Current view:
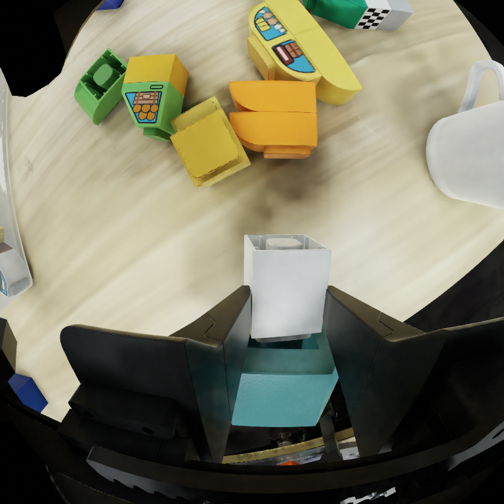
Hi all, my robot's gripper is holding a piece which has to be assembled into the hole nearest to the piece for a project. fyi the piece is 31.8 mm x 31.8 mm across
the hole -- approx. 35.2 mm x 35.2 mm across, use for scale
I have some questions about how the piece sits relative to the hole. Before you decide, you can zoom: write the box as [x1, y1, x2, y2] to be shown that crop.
[190, 230, 370, 410]
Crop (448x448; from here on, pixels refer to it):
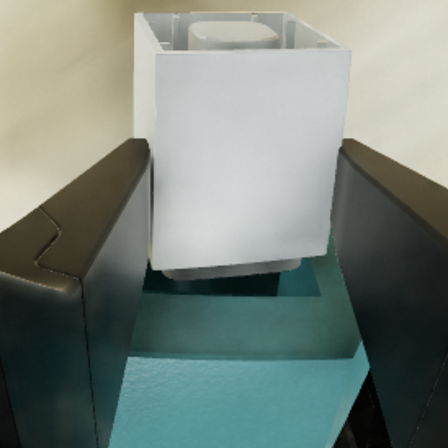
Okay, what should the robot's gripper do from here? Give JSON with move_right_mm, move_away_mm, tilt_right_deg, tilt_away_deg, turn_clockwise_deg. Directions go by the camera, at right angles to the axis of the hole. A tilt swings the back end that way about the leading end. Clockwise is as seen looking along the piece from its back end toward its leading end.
{"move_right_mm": -0.3, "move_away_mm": 0.2, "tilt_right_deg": 2, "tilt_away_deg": 0, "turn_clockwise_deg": 9}
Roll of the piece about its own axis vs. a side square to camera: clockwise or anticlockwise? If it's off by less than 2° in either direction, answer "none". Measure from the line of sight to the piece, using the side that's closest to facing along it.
anticlockwise
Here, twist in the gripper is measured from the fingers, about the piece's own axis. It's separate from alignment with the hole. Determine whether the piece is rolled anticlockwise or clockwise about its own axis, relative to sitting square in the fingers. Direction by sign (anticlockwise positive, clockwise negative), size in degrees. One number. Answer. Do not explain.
+10
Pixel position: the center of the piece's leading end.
(220, 240)
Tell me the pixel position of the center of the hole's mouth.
(219, 243)
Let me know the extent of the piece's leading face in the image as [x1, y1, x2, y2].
[146, 205, 305, 283]
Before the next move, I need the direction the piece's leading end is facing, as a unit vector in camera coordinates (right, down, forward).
[-0.02, 0.97, 0.26]
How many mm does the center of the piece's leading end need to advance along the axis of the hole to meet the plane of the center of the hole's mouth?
1 mm
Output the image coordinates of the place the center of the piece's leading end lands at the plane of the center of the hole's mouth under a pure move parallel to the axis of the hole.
(220, 244)
